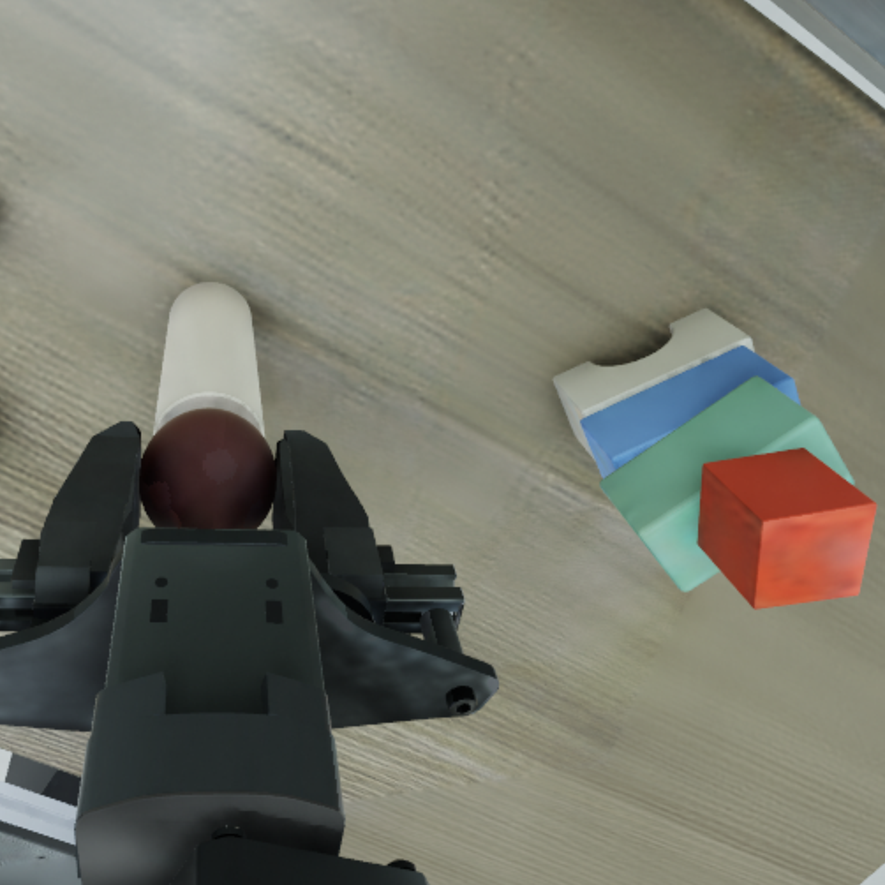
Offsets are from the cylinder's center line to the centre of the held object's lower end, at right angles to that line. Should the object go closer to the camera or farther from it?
Farther
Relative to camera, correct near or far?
Far
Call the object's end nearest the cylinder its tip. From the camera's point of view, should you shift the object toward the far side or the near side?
The far side
